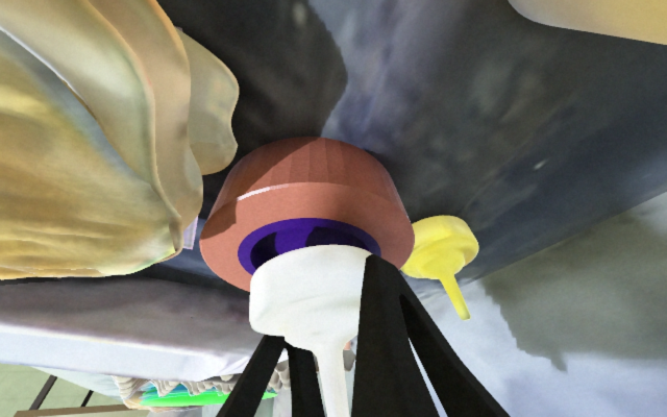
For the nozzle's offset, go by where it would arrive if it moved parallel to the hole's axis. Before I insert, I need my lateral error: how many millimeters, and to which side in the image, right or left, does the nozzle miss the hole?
2.7 mm, right

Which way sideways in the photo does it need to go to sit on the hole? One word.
left

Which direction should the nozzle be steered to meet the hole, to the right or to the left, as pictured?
It should be steered to the left.

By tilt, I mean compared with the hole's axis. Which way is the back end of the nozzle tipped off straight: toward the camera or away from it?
The back end is tipped away from the camera.

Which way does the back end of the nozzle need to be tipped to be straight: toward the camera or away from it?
The back end needs to be tipped toward the camera.

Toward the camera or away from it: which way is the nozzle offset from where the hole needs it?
Toward

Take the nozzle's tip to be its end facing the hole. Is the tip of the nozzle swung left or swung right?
It's swung left.
